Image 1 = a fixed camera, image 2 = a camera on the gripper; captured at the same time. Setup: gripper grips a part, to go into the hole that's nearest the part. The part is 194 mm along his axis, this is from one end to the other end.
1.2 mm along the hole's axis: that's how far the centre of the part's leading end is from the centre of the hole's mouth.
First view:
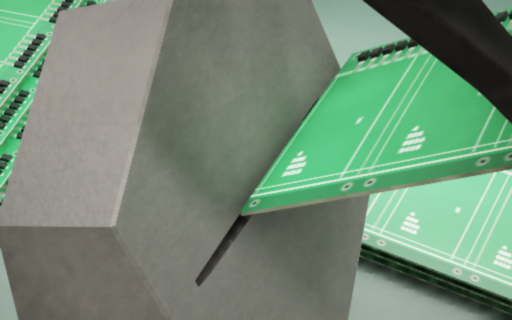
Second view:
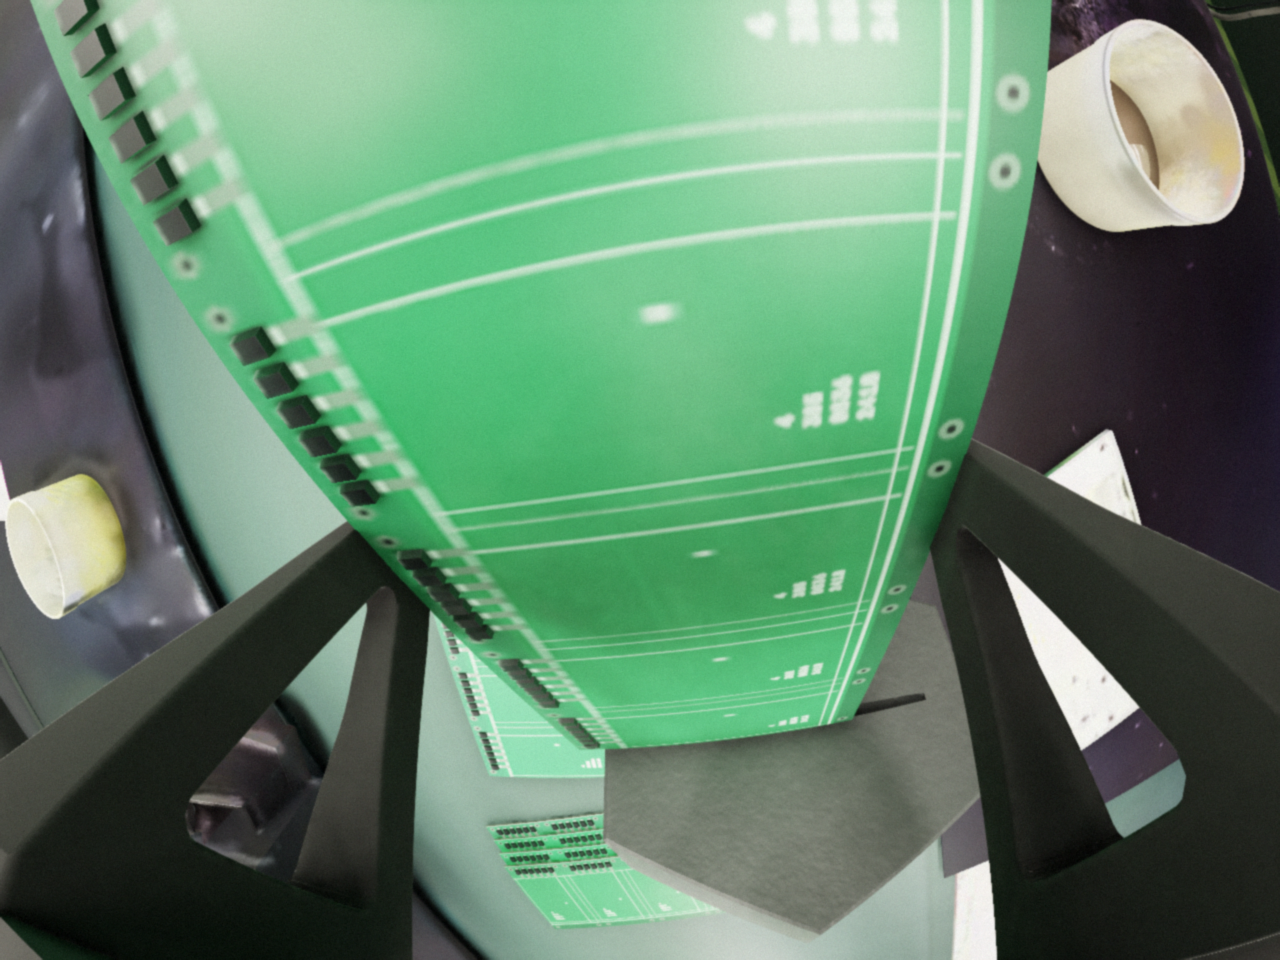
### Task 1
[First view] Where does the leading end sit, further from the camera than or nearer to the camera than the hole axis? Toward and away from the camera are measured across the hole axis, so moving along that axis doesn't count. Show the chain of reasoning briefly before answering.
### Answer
The first view: leading end at x=301, y=127, hole at x=268, y=184
The second view: leading end at x=714, y=738, hole at x=791, y=719
Let g be the gap along the axis, d the offset away from the first view's camera, and s the offset downward in the first view
s ≈ -16.2 mm
In the first view it looks 10.3 mm out along the axis: 0.81 g + 0.59 d + 0.02 s = 10.3
In the second view it looks -21.4 mm across the axis (right is positive): -0.92 d + 0.39 s = -21.4
Solving: g = 1.2 mm, d = 16.4 mm
Answer: further
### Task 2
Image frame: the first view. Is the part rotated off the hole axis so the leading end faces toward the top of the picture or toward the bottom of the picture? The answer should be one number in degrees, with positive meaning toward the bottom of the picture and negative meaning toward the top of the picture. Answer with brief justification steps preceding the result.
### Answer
Leading end at x=301, y=127
50 mm back along its center line: x=445, y=92
If it were straight, that would be at x=455, y=117
The difference has a component of 24.3 px toward the top of the picture
At about 3.73 px/mm, that's 24.3 / 3.73 = 6.5 mm
Its tail end leans asin(6.5 / 50) = 7° that way, so its leading end points toward the bottom of the picture
Answer: 7
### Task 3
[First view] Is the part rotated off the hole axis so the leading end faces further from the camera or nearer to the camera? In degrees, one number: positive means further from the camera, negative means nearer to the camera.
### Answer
5
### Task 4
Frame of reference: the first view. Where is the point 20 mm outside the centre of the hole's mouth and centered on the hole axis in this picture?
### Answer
x=327, y=182
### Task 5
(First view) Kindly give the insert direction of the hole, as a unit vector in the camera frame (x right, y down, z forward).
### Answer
[-0.80, 0.03, 0.60]
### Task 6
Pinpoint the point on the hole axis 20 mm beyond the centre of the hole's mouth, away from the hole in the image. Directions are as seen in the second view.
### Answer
x=794, y=688
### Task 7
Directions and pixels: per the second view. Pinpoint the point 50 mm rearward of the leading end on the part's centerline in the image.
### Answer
x=699, y=681
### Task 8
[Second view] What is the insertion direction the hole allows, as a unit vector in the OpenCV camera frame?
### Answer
[0.17, 0.74, 0.65]
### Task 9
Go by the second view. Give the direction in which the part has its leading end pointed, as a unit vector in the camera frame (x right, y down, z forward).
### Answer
[0.18, 0.63, 0.76]
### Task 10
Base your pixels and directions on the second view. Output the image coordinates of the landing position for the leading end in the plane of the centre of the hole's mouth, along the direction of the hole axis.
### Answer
x=714, y=739
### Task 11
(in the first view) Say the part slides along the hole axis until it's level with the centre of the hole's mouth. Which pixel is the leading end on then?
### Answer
x=298, y=127
